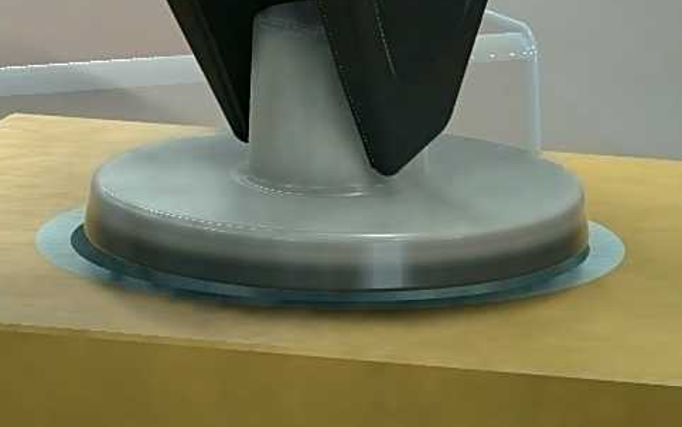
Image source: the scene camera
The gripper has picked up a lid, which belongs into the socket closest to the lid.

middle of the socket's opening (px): (329, 242)
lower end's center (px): (336, 231)
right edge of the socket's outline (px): (589, 247)
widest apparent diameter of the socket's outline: 519 px
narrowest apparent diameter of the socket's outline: 112 px
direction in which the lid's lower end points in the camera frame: [-0.01, 0.98, 0.19]
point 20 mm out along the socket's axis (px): (332, 84)
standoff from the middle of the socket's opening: 4.4 mm
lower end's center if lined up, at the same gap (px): (330, 207)
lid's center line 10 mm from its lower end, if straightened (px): (337, 151)
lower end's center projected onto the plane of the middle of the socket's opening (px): (335, 267)
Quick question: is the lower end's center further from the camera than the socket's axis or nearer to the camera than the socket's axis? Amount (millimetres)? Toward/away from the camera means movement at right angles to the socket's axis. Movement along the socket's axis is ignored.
nearer, 13.8 mm
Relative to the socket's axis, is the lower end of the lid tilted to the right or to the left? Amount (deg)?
0°
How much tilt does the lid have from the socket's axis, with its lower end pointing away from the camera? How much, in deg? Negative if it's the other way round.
1
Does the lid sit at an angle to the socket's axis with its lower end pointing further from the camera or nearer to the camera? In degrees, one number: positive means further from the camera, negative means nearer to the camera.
1
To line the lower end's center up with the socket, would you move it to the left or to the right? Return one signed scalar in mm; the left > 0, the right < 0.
0.8
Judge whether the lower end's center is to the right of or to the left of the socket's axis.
right
